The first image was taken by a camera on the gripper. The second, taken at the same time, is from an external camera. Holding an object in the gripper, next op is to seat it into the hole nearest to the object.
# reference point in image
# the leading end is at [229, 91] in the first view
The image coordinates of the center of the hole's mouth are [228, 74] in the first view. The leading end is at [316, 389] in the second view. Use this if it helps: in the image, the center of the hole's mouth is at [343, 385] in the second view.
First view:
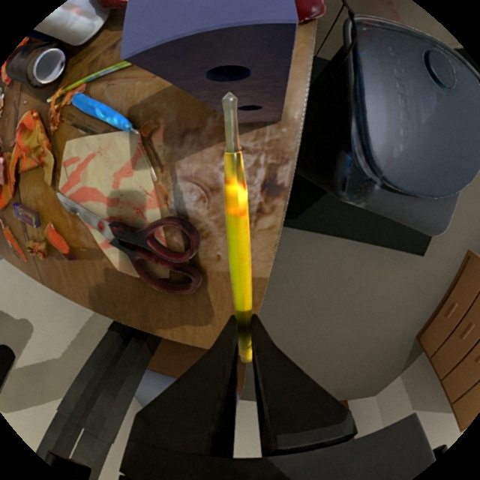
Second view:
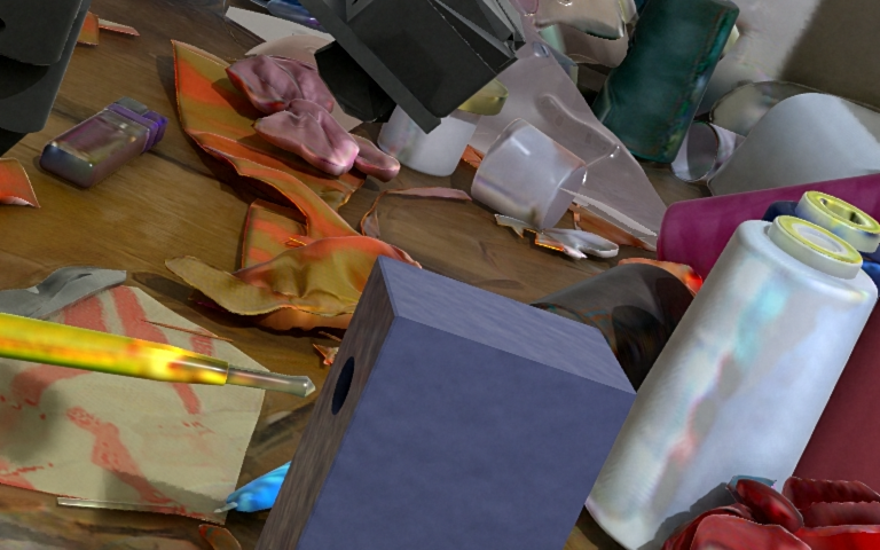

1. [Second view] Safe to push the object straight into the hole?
Not yet. Swing the object's back end 8° up in the image and 5° toward the camera, pivoting on its leading end. Shift the object 2 mm up in the image. Then guide it straight in.
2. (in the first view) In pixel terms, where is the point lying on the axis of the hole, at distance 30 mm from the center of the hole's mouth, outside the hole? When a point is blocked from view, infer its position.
[234, 177]
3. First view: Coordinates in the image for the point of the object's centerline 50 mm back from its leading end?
[238, 241]
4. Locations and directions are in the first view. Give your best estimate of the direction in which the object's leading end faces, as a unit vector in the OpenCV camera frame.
[-0.05, -0.84, -0.55]
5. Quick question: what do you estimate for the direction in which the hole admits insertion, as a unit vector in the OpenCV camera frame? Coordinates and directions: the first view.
[-0.05, -0.91, -0.41]
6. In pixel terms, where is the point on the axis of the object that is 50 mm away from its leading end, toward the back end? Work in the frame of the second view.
[66, 346]
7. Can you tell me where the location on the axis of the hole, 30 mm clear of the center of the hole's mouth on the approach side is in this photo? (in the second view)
[201, 340]
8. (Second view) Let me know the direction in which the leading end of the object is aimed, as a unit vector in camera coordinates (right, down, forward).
[0.97, 0.18, 0.18]
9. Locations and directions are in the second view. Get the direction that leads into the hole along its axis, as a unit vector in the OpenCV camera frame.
[0.91, 0.31, 0.26]
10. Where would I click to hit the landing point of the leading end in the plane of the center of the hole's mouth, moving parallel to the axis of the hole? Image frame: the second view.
[337, 395]
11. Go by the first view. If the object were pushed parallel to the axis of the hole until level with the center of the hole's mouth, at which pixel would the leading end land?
[228, 77]
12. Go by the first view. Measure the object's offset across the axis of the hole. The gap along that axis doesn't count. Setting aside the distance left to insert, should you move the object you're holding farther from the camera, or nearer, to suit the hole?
Nearer
